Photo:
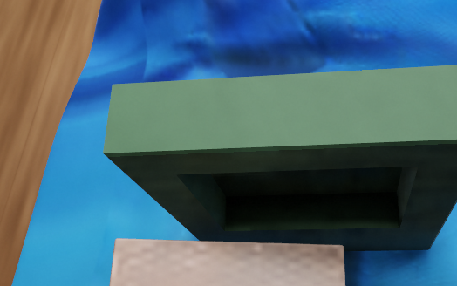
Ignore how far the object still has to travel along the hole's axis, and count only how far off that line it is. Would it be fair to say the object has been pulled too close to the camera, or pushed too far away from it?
pushed

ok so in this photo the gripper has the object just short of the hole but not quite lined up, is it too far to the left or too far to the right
too far to the left
